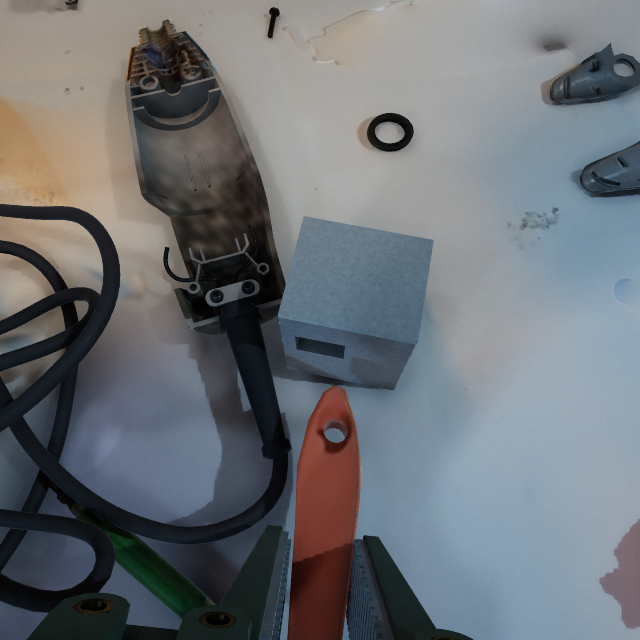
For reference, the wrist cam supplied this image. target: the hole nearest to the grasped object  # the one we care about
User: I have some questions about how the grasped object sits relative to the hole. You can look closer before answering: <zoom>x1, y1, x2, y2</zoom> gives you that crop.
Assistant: <zoom>210, 260, 490, 540</zoom>
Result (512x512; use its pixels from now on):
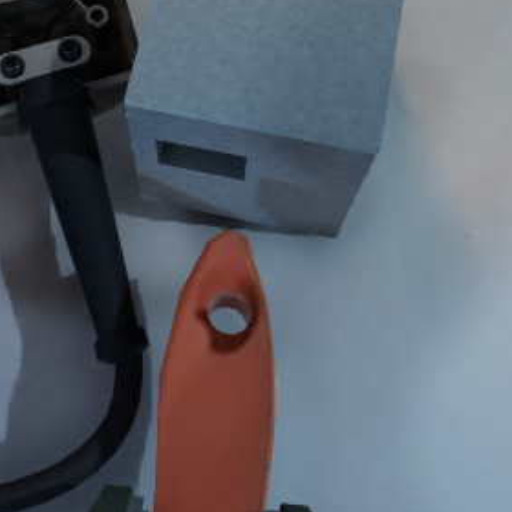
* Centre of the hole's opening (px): (201, 160)
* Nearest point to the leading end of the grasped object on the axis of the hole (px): (184, 232)
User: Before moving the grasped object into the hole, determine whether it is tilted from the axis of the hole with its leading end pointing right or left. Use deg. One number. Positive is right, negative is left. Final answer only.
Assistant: -4.2
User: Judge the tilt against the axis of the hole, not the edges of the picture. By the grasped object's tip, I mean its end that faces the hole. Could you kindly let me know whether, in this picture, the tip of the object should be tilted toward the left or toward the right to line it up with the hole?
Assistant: The tip should be tilted toward the right.
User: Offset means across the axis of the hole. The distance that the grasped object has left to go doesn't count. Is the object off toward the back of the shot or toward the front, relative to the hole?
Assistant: Toward the front
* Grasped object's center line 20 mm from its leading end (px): (217, 346)
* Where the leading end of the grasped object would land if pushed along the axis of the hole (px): (246, 166)
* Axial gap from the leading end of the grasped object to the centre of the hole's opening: 15 mm
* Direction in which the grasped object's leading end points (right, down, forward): [0.13, -0.89, 0.44]
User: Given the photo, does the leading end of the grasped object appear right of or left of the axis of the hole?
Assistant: Right
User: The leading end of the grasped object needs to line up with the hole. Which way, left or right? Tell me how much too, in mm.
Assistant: 9 mm left
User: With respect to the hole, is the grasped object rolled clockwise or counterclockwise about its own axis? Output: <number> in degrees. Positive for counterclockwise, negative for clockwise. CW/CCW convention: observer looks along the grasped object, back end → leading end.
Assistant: -1.1
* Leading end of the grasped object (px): (230, 239)
